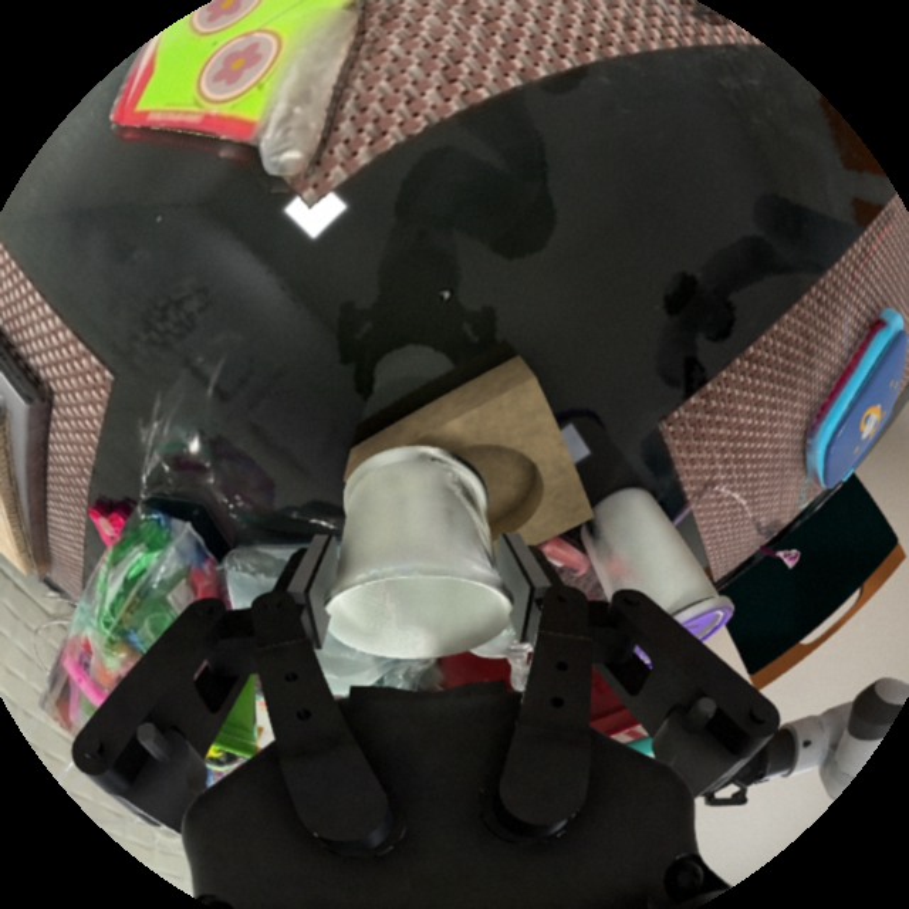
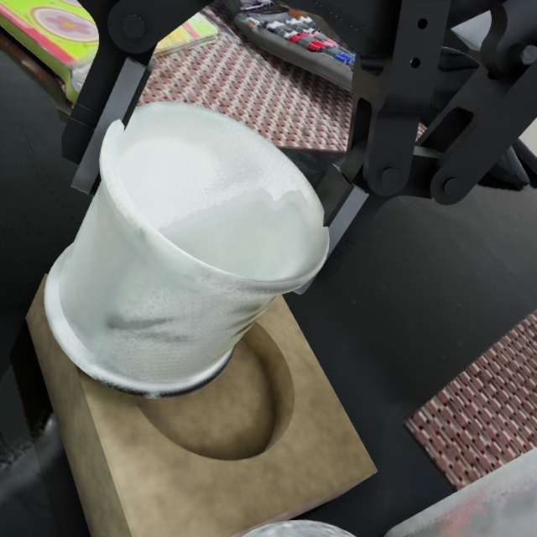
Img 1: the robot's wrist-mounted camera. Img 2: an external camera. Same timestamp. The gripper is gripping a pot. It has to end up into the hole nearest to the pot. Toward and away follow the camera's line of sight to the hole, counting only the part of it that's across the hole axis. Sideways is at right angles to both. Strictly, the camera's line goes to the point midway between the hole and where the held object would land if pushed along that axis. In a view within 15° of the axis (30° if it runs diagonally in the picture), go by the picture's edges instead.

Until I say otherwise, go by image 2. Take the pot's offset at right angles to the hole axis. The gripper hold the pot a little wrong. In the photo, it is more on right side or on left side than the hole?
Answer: Left side
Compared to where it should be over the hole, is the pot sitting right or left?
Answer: left
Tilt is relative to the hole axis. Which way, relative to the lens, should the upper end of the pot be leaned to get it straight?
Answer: Away from the lens
